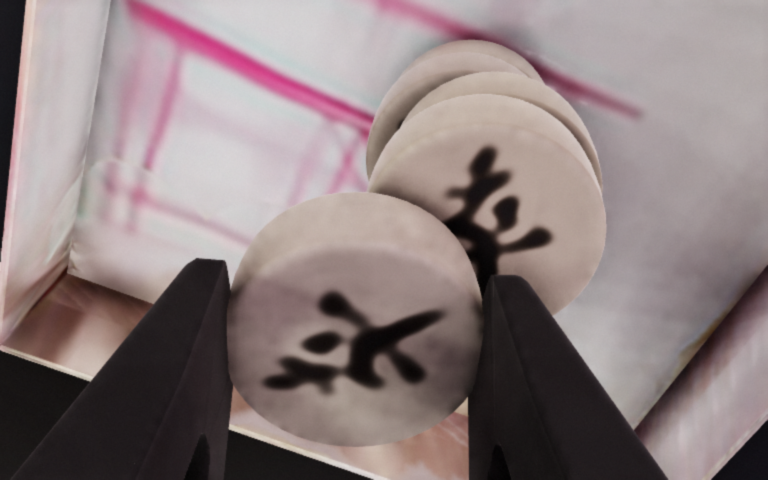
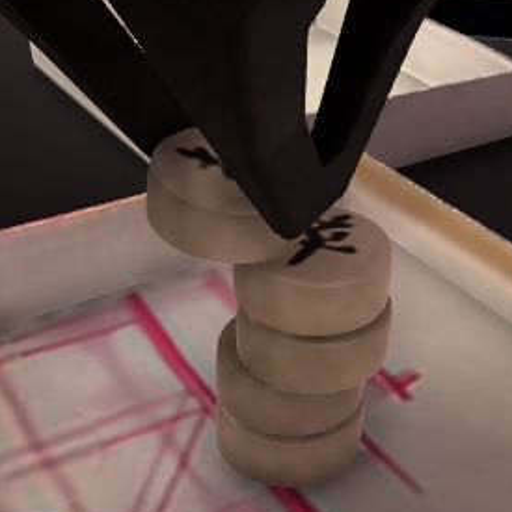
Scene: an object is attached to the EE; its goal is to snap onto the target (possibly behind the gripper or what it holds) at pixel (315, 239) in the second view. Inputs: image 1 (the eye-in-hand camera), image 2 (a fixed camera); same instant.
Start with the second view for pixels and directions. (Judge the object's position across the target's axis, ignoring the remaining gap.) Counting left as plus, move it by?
-14.6 mm
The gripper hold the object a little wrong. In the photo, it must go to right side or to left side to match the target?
Right side
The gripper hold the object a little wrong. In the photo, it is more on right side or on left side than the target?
Left side
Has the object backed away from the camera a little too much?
Yes
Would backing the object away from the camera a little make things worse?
Yes
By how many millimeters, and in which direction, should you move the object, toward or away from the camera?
2.2 mm toward the camera
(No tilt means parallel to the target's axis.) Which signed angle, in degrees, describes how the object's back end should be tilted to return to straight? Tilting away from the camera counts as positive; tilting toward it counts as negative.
+5°
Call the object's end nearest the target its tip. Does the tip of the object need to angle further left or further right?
Further right
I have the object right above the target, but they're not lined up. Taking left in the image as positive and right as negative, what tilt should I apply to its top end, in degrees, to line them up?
5°
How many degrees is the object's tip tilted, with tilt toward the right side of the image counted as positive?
-5°
